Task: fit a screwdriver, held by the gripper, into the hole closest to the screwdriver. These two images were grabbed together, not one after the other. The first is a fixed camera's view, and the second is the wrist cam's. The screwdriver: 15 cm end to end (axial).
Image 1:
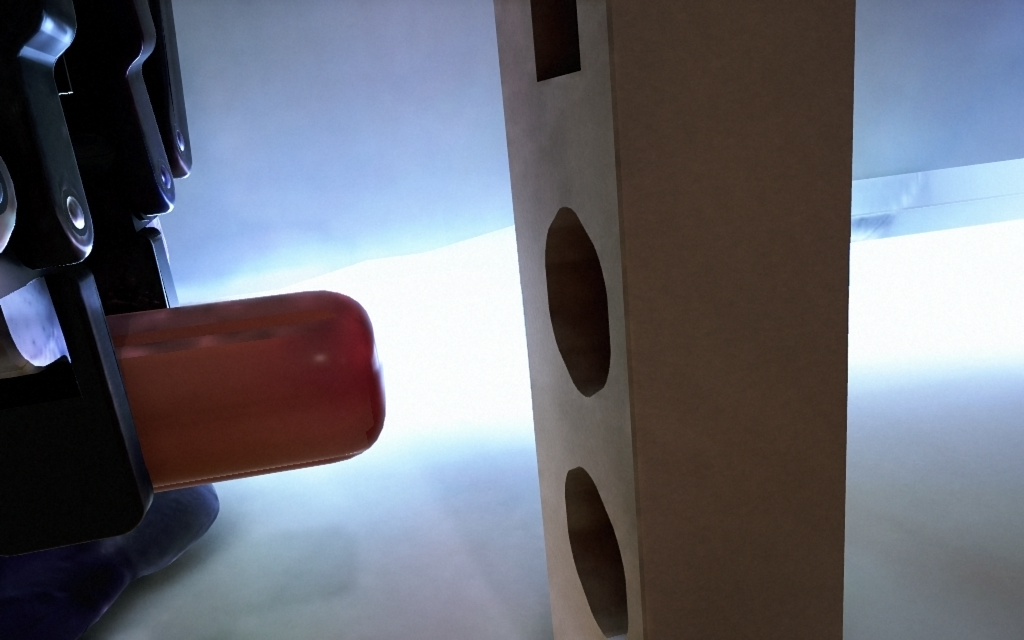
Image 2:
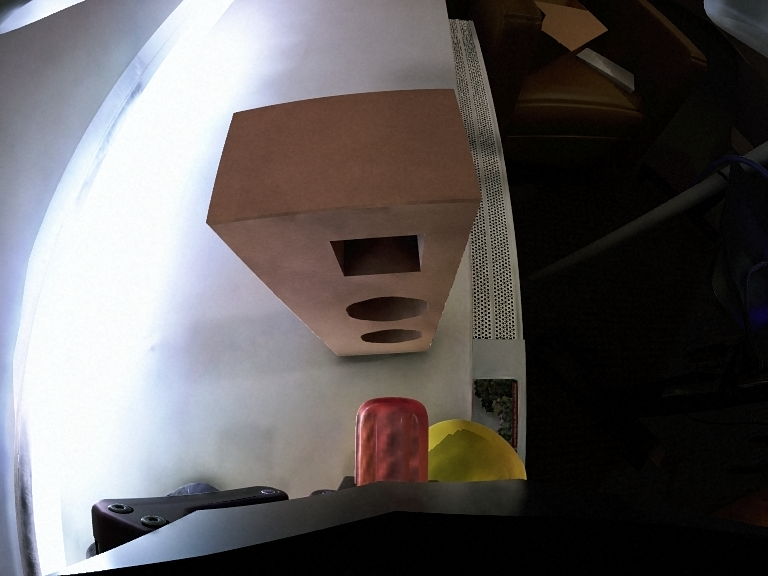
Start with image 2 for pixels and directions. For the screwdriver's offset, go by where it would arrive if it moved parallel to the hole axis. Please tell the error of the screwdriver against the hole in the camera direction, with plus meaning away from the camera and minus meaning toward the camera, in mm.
+6 mm

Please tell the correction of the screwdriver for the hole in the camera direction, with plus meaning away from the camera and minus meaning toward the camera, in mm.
-6 mm

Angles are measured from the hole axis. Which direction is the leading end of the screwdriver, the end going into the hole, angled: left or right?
right
